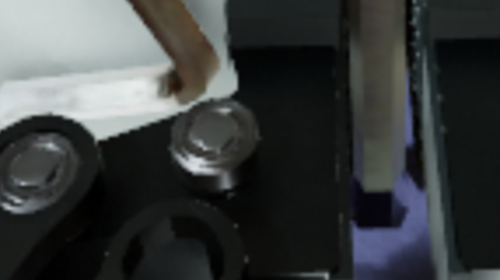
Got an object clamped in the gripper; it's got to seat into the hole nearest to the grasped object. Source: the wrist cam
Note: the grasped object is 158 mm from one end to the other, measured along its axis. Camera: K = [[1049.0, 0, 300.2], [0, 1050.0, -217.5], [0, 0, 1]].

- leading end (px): (377, 171)
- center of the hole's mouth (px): (377, 190)
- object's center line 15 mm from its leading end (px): (376, 78)
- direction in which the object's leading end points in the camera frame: [0.05, 0.77, 0.63]
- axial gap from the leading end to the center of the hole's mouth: 4.3 mm
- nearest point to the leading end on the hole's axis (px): (378, 172)
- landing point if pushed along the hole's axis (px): (376, 190)
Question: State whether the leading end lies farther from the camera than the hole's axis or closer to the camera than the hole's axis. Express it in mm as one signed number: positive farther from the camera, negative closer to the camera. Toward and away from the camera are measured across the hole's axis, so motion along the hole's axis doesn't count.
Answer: 0.0
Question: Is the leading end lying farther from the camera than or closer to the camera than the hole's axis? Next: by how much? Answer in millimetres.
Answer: 0.0 mm
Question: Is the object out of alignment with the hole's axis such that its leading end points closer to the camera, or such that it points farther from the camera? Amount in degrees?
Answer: closer, 7 degrees
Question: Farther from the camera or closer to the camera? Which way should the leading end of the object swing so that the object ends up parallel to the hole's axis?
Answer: farther
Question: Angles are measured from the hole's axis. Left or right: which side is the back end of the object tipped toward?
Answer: Left
